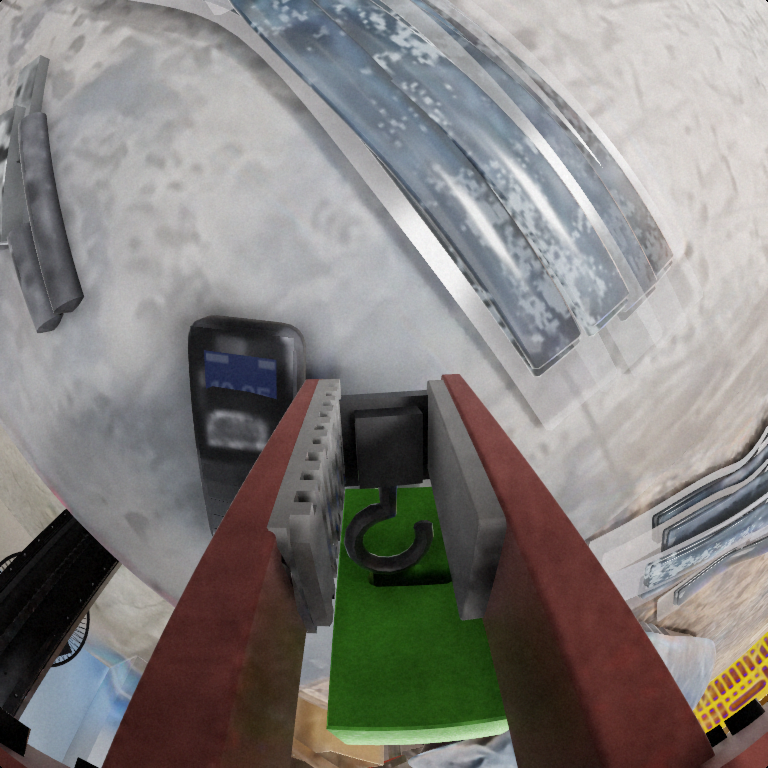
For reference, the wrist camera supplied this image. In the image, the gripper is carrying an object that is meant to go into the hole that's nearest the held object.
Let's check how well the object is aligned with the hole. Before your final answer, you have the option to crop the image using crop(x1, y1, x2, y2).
crop(280, 350, 590, 660)
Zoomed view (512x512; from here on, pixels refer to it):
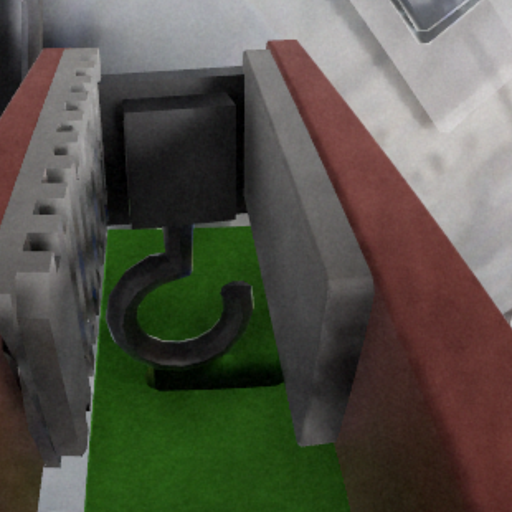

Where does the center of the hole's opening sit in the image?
[217, 372]

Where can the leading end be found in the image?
[182, 367]

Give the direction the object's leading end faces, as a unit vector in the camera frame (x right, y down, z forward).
[0.03, 0.97, 0.23]

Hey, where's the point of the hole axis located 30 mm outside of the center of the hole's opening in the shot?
[224, 234]

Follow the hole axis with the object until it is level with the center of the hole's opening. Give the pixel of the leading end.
[182, 373]

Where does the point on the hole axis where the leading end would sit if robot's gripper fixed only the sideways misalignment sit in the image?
[217, 366]

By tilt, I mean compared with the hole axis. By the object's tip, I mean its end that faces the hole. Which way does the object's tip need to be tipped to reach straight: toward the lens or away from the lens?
Away from the lens, by 17°.

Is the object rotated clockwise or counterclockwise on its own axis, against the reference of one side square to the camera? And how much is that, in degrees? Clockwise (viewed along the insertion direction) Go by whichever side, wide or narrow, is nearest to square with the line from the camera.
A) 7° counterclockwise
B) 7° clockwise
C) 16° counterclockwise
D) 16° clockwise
A

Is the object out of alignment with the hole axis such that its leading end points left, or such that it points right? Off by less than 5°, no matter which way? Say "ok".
ok

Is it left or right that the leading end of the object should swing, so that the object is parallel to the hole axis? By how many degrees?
1° left

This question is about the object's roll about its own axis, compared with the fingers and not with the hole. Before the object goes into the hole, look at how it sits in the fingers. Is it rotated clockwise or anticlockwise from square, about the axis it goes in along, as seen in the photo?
It's rotated anticlockwise from square.

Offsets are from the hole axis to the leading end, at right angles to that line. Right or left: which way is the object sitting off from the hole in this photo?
left

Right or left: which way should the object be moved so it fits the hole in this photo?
right

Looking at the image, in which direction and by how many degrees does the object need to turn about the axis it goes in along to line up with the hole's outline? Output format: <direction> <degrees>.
clockwise 7

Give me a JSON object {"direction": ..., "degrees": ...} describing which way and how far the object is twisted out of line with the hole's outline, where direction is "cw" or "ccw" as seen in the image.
{"direction": "ccw", "degrees": 7}

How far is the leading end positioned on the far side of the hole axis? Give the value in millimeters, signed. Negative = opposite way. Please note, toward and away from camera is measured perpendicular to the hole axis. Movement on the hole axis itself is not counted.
-0.3

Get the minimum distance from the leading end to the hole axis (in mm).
5.0
